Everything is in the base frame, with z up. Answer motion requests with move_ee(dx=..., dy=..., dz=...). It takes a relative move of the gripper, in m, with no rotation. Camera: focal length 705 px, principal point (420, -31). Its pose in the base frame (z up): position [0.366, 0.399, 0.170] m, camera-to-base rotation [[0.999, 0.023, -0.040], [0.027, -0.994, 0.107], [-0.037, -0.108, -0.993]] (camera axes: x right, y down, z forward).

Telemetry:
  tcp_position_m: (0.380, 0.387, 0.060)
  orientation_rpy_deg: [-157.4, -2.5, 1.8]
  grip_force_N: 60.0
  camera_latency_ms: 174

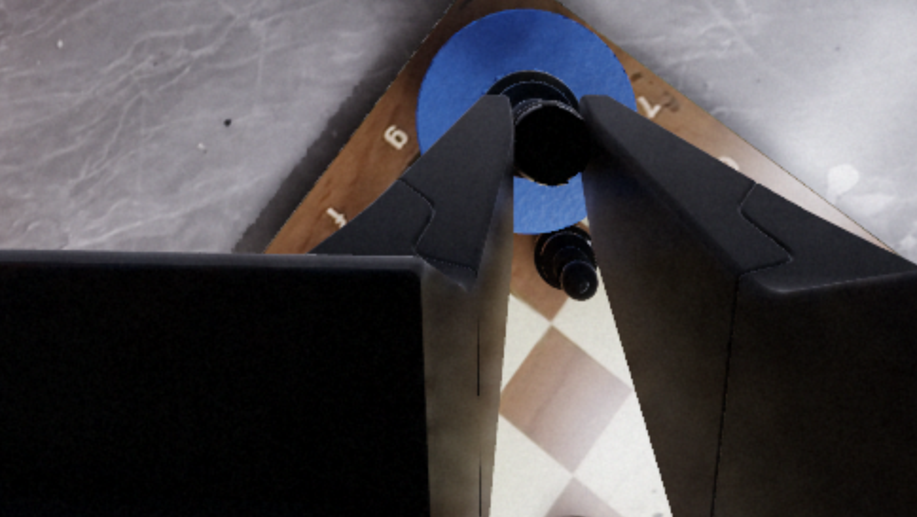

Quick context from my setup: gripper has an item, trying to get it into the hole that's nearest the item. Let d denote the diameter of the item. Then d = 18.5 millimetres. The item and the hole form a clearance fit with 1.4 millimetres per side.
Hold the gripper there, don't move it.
move_ee(dx=0.000, dy=0.000, dz=0.000)
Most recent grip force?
60.0 N
